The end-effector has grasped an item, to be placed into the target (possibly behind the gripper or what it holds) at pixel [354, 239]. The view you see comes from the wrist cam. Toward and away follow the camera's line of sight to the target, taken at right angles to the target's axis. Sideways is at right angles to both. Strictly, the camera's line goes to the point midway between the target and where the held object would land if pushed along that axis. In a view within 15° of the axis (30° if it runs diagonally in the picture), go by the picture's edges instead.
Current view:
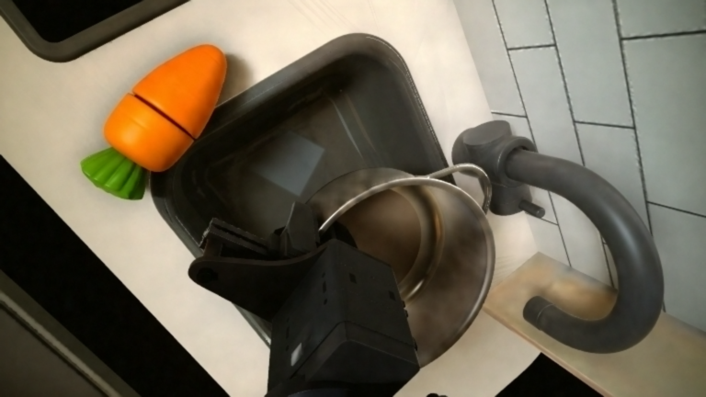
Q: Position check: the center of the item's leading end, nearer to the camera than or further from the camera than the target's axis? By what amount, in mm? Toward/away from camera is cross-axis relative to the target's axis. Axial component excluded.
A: 2 mm nearer

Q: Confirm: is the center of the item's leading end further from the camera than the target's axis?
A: no

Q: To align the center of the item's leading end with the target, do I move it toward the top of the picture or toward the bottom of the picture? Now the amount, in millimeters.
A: 1 mm down

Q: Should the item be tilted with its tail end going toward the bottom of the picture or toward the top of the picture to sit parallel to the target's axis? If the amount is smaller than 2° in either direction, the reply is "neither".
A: up

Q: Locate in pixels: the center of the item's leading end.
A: [364, 247]

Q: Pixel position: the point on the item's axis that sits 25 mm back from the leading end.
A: [380, 264]

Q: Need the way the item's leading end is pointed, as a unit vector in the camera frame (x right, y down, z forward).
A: [-0.36, -0.31, 0.88]

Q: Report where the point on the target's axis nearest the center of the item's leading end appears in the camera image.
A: [366, 250]

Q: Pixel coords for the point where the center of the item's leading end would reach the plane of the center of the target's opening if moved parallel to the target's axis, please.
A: [352, 237]
